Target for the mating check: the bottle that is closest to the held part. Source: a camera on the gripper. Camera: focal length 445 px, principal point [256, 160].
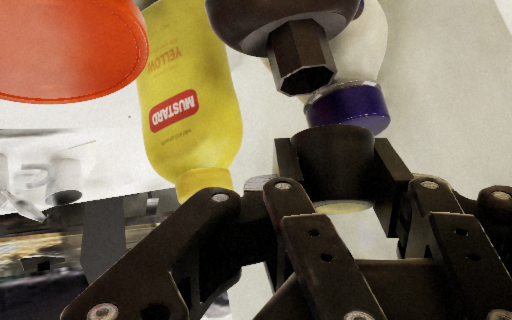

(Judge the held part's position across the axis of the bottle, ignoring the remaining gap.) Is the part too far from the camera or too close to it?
Too close to the camera, by 8.0 mm.
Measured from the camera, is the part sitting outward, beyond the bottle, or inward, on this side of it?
Inward
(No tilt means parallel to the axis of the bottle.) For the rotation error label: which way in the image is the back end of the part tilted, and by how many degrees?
Left, 11.5°
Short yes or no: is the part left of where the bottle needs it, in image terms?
No
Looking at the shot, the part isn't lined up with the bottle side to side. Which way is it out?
Right
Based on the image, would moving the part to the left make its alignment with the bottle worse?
No
